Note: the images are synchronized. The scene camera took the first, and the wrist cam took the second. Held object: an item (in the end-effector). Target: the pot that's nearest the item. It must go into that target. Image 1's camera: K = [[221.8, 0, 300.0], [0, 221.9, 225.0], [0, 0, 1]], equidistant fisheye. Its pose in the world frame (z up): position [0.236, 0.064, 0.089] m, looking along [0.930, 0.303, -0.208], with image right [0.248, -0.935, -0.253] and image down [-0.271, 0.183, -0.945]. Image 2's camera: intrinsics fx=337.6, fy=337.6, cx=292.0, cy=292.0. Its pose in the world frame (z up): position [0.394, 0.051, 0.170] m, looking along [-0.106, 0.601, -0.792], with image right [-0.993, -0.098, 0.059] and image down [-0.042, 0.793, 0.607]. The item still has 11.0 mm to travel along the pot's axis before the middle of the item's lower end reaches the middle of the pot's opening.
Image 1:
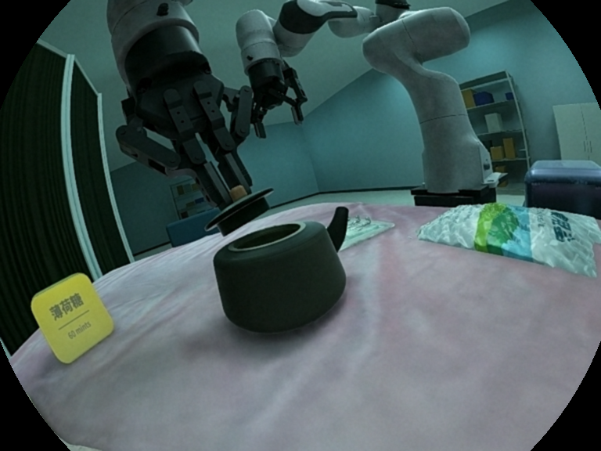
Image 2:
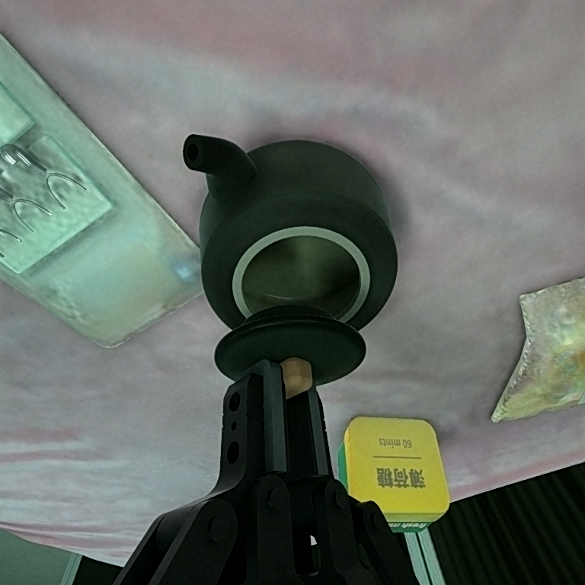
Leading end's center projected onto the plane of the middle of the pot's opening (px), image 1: [251, 236]
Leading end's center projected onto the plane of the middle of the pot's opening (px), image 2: [288, 315]

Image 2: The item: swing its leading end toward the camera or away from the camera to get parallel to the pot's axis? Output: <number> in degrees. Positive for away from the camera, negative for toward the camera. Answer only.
15
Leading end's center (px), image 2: [289, 332]

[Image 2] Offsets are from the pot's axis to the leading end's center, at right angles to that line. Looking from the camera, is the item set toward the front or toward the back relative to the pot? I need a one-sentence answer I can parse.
It is set toward the back.
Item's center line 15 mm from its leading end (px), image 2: [291, 365]
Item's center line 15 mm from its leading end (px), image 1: [237, 205]
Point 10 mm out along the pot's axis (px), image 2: [303, 304]
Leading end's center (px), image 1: [247, 222]
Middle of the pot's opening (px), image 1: [266, 234]
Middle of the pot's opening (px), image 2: [301, 289]
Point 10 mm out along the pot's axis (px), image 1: [262, 221]
